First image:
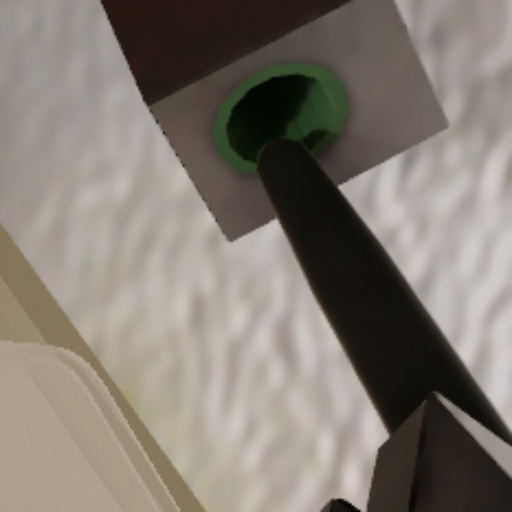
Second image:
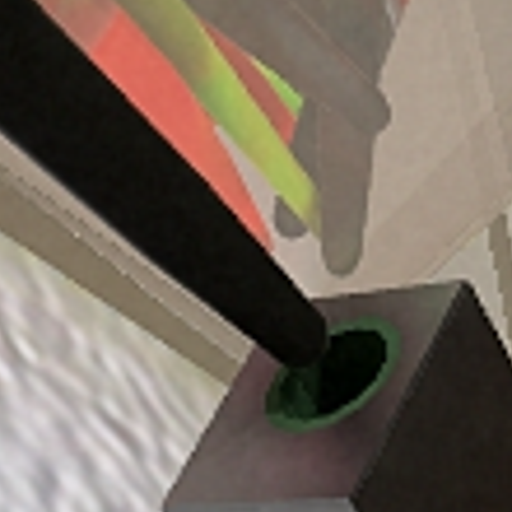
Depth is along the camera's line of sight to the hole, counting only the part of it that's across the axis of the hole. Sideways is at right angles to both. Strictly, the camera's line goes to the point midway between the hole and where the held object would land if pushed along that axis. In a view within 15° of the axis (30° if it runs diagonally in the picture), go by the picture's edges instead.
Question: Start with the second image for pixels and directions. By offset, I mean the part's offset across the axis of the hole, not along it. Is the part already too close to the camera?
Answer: No

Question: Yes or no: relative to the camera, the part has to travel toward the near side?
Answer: Yes

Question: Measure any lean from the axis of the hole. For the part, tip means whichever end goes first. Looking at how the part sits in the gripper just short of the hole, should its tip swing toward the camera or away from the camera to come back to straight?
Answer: Its tip should swing 8.6° away from the camera.

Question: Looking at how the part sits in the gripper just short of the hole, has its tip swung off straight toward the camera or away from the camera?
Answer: Its tip has swung 8.6° toward the camera.

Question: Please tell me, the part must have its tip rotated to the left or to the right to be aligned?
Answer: To the left.
